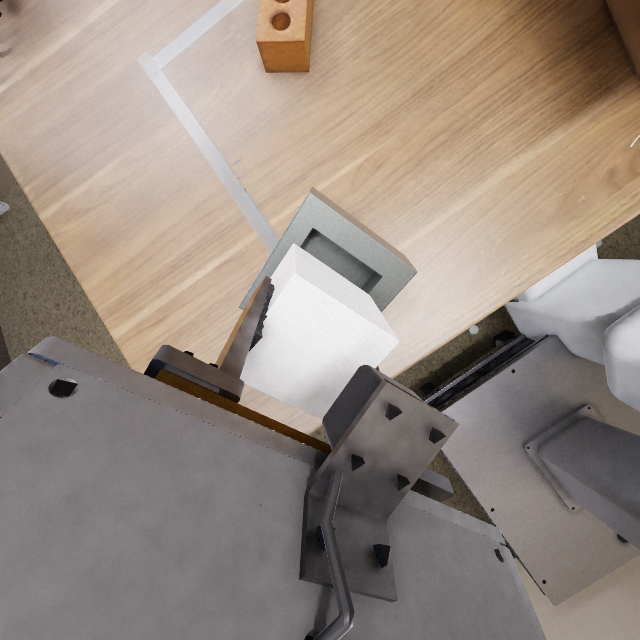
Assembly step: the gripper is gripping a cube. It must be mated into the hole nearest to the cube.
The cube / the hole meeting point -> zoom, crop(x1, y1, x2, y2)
crop(210, 150, 440, 380)
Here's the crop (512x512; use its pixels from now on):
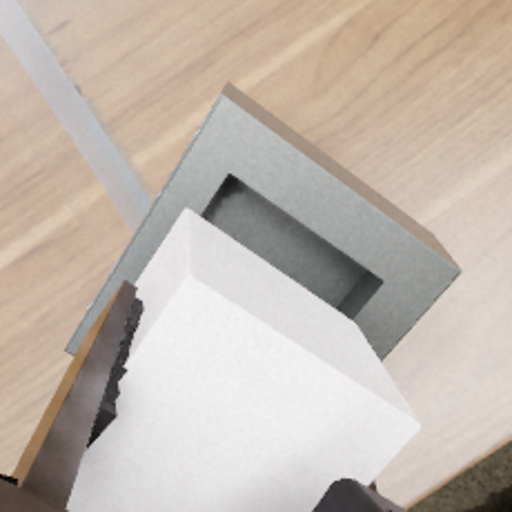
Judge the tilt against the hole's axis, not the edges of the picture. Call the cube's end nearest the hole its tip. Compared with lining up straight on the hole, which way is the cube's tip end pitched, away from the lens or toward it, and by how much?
Away from the lens, 3°
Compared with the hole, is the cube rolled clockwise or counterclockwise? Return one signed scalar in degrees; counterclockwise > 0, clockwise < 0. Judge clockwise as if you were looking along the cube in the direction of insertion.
-1
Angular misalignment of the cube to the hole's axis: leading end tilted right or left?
Left
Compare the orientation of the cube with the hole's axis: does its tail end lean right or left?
Right
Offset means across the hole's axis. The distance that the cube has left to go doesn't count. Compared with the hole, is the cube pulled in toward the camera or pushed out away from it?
Pushed out
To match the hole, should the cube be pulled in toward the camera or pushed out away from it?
Pulled in
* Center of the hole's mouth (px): (254, 303)
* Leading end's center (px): (215, 349)
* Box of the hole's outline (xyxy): [129, 172, 384, 411]
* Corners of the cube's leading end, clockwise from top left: (186, 206), (356, 323), (239, 467), (73, 376)
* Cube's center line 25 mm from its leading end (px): (219, 385)
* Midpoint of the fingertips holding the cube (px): (230, 385)
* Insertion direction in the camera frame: [0.02, -0.49, 0.87]
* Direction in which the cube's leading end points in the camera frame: [-0.09, -0.44, 0.89]
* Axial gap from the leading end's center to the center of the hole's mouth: 3.2 cm
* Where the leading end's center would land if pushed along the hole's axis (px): (220, 310)
